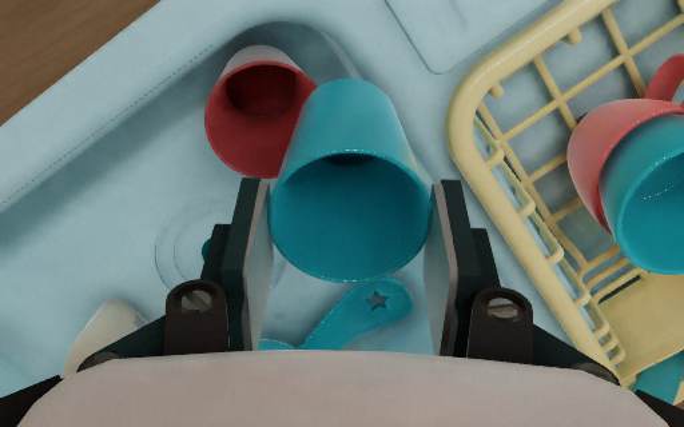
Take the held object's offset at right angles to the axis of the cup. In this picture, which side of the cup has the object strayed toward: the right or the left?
It has strayed toward the right.
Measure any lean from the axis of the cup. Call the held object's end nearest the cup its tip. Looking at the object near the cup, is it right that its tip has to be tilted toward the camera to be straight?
No
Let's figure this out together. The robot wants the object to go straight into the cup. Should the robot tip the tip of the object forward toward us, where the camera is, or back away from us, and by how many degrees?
Back away from us, 6.9 degrees.
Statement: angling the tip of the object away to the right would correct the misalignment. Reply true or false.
false
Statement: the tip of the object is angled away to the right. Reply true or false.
true
